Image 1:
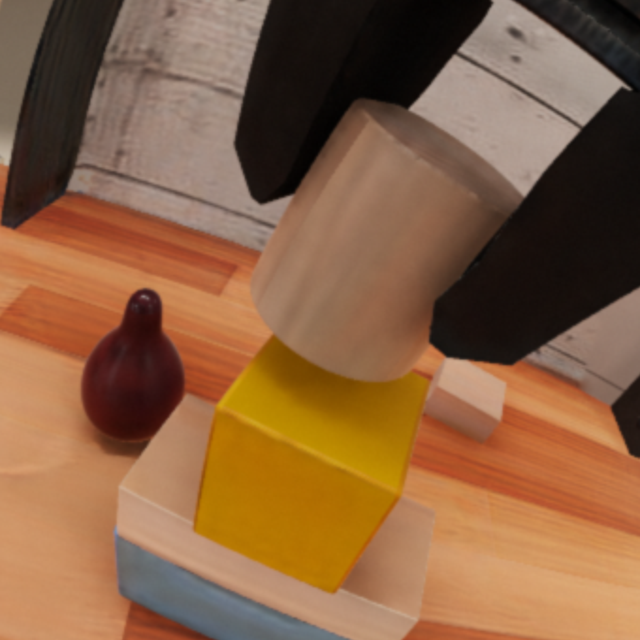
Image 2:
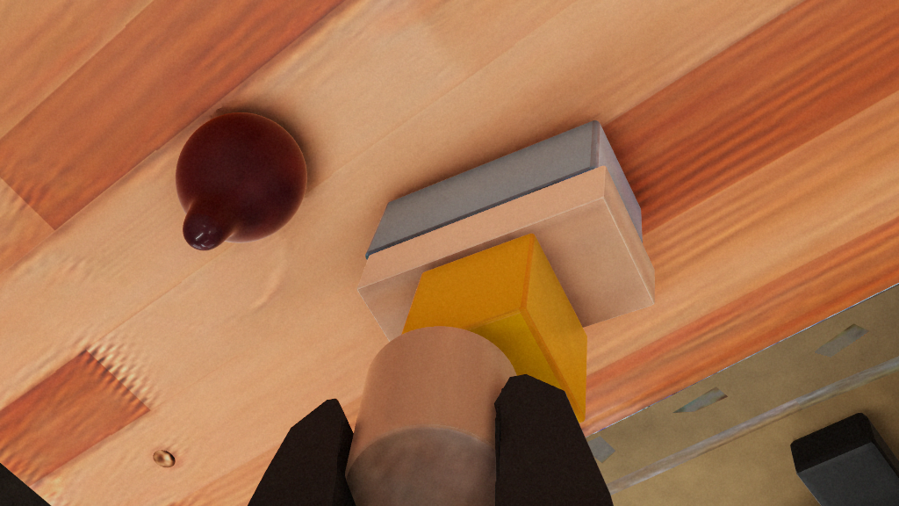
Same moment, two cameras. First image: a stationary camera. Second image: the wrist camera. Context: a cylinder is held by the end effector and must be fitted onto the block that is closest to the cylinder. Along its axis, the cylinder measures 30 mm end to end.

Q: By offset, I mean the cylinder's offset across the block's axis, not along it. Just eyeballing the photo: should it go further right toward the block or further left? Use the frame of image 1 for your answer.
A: It should go further right.
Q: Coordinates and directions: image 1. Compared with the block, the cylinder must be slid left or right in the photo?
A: Right
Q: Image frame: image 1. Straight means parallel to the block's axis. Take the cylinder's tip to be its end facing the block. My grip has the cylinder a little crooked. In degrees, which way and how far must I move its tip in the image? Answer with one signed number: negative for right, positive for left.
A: -6°
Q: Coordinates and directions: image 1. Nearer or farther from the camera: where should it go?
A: nearer
